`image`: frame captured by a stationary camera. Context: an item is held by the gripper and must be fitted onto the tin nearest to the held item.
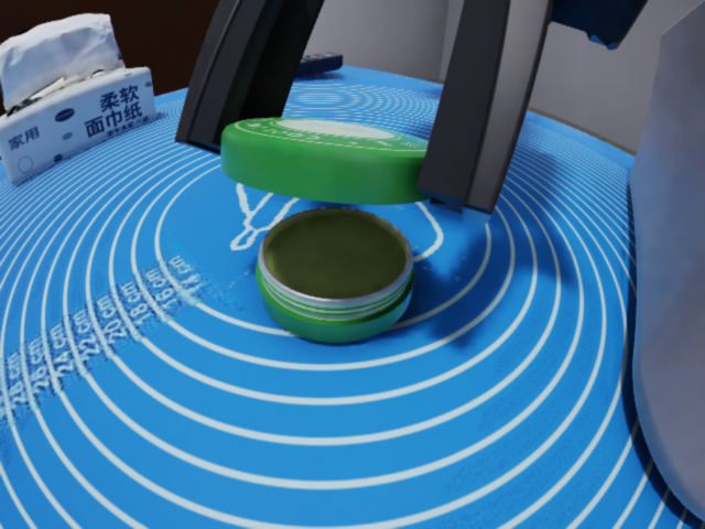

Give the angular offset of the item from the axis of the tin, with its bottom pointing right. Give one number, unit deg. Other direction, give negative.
-5
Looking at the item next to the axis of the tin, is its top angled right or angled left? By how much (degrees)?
Right, 5°
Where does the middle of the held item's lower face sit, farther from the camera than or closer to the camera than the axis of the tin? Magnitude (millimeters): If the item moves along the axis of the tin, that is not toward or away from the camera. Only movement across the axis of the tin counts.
Closer, 4.3 mm
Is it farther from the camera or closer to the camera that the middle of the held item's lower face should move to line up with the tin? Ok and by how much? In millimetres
Farther, 4.3 mm
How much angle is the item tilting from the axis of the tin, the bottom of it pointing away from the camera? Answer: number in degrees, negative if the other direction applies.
-11
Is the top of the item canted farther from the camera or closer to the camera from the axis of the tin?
Farther
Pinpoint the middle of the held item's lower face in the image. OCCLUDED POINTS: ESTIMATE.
(330, 168)
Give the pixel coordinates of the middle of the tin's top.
(336, 245)
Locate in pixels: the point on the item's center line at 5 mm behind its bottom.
(333, 145)
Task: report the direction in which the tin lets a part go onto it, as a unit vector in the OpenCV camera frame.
[-0.05, 0.76, 0.65]
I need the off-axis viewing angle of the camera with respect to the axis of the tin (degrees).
53°
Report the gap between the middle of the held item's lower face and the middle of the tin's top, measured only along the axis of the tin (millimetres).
24.0 mm
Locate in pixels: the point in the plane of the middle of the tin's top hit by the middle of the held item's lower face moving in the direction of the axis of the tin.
(329, 255)
